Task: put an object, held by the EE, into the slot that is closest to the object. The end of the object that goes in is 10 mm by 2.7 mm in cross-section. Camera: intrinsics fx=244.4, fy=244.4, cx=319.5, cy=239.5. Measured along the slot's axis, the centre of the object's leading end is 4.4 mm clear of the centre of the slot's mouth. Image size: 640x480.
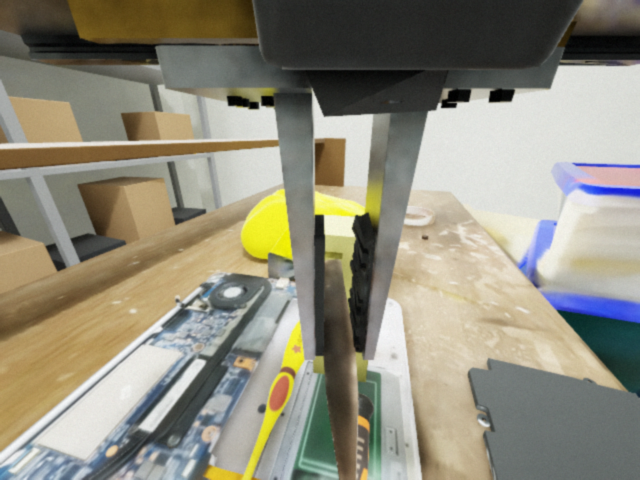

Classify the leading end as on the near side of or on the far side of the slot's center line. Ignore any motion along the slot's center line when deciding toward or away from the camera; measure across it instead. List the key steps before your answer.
Leading end at (332, 261), slot at (333, 255)
Gap along the axis ≈ 4.4 mm
Pushed straight in, it lands at (333, 257)
Its miss has a component of 2.0 px to the far side
Scale that way ≈ 1.45 px/mm
Offset = 2.0 / 1.45 = 1.4 mm
So: far side
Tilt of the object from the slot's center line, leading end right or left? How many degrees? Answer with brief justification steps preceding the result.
Leading end at (332, 261)
50 mm back along its center line: (337, 324)
If it were straight, that would be at (311, 317)
The difference has a component of 26.5 px right
At about 2.47 px/mm, that's 26.5 / 2.47 = 10.7 mm
Its rear end leans asin(10.7 / 50) = 12° that way, so its leading end points left
So: 12° left
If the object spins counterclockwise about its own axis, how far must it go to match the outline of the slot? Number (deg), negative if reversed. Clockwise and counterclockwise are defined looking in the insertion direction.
-5
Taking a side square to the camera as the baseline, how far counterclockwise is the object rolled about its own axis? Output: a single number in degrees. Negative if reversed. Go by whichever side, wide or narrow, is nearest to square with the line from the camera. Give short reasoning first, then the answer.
Across its leading end, its midline runs from (325, 261) to (340, 260)
Square to the camera, that would run from (325, 261) to (340, 260)
So it's rolled about 0°
So: 0
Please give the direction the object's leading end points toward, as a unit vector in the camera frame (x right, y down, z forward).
[0.01, -0.43, 0.90]
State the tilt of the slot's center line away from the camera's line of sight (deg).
28
